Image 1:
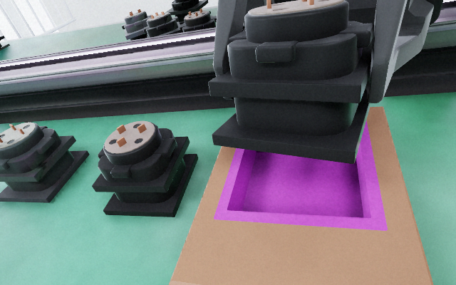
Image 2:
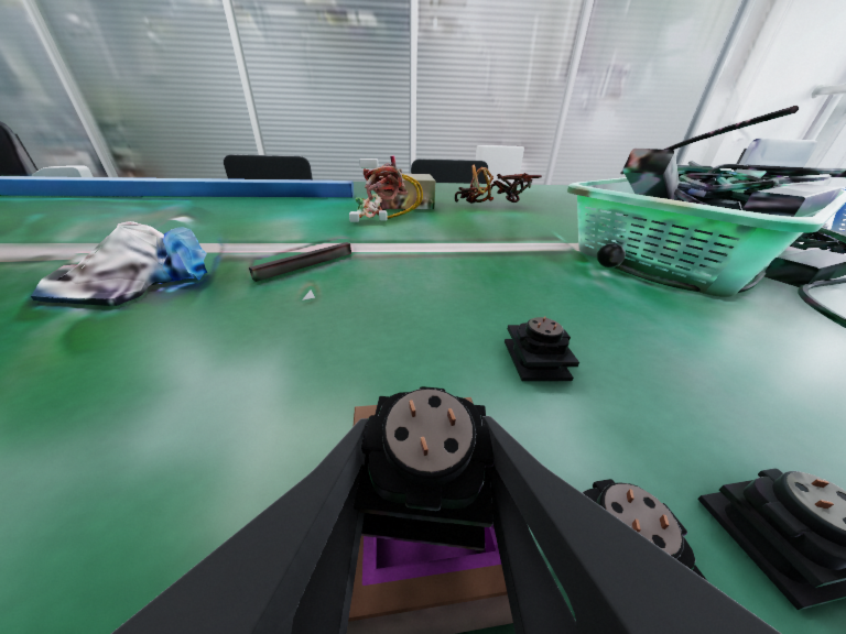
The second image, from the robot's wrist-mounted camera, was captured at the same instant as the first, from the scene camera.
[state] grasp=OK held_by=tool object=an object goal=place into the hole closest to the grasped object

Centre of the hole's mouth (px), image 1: (298, 162)
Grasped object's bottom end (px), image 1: (298, 121)
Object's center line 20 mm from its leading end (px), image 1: (296, 61)
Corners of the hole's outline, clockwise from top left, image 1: (251, 126), (356, 122), (371, 218), (226, 210)
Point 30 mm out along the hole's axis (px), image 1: (291, 90)
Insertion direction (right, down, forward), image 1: [0.21, 0.77, 0.60]
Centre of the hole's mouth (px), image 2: (427, 491)
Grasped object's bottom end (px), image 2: (426, 471)
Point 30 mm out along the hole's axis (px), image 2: (429, 447)
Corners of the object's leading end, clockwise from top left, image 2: (384, 414), (477, 423), (483, 551), (358, 535)
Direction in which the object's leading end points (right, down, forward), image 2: [-0.02, 0.74, 0.67]
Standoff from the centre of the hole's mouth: 17.4 mm
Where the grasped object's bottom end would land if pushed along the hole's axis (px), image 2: (424, 496)
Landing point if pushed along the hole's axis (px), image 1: (301, 159)
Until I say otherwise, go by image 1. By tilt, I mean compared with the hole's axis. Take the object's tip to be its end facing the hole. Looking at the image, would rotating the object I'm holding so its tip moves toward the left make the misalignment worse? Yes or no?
Yes
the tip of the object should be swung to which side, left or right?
right
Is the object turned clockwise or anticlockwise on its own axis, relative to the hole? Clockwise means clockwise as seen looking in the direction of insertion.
Clockwise
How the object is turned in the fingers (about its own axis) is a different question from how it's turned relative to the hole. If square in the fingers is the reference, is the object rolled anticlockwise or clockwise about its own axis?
Clockwise
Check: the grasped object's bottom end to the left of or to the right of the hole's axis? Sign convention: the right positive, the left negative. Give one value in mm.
+1.3
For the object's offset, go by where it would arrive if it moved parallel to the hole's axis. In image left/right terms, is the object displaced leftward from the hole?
No
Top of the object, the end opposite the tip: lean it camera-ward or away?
Camera-ward
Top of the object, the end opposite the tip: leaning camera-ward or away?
Away
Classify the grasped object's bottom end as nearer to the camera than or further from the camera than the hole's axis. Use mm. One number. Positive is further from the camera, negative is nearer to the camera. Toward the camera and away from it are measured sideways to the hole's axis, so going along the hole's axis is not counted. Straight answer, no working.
+1.5
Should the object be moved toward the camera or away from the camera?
toward the camera
